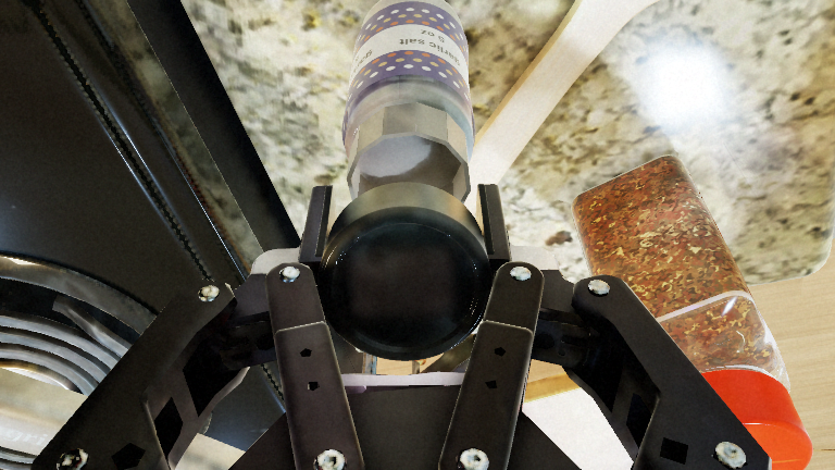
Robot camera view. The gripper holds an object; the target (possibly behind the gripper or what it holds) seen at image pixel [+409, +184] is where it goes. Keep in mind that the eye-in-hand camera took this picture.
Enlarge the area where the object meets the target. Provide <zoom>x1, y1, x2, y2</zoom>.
<zoom>170, 30, 500, 360</zoom>
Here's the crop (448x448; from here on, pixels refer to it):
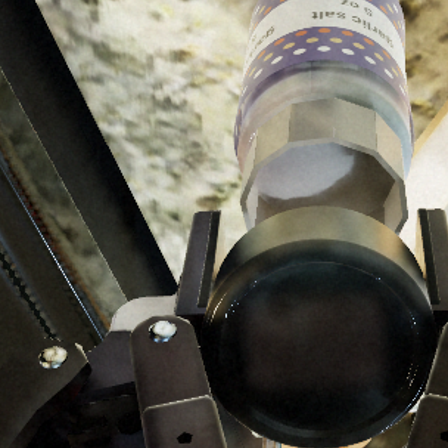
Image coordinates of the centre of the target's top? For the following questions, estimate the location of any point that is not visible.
[324, 209]
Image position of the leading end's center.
[322, 305]
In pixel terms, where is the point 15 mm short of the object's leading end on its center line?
[321, 338]
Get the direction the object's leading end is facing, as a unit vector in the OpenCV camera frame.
[0.00, -0.40, 0.92]
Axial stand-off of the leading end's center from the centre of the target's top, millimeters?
30.7 mm
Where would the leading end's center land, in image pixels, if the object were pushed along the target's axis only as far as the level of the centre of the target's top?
[324, 217]
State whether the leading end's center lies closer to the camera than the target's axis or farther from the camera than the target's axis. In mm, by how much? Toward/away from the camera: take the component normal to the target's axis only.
2.3 mm farther
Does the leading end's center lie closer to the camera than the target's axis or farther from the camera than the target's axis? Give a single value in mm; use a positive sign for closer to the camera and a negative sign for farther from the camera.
-2.3
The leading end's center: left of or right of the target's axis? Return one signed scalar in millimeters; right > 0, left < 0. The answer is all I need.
-0.2
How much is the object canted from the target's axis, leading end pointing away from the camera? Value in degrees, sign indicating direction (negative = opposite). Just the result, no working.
+16.8
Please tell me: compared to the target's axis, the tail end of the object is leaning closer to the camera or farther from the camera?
closer
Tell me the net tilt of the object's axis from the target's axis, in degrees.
16.8
